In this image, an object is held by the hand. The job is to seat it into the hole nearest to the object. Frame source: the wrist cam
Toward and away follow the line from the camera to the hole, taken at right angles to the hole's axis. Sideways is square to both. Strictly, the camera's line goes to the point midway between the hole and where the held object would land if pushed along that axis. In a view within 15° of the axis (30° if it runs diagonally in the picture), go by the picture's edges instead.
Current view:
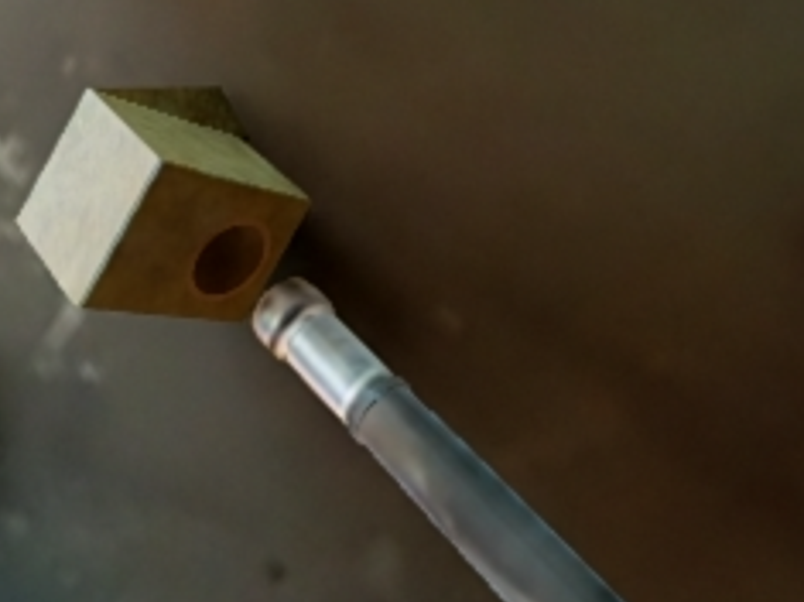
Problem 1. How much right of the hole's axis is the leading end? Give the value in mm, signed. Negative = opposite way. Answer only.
0.9

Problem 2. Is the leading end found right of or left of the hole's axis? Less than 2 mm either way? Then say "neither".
neither

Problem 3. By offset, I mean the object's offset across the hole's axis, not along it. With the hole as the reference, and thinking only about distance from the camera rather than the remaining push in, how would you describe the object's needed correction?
Closer to the camera

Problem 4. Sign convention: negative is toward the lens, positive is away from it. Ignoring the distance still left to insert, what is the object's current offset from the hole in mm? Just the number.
7.4

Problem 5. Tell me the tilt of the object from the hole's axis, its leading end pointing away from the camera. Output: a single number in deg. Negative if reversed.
-1

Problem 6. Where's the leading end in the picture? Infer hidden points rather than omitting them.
[278, 303]

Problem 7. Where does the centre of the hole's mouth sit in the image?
[230, 260]

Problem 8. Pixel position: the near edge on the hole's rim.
[210, 240]

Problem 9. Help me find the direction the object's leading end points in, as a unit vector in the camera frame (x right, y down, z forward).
[-0.64, -0.44, 0.63]

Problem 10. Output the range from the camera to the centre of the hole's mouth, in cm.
16.4 cm

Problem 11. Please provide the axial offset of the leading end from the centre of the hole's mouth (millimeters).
9.9 mm

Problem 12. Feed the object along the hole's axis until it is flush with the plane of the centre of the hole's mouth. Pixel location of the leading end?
[250, 274]
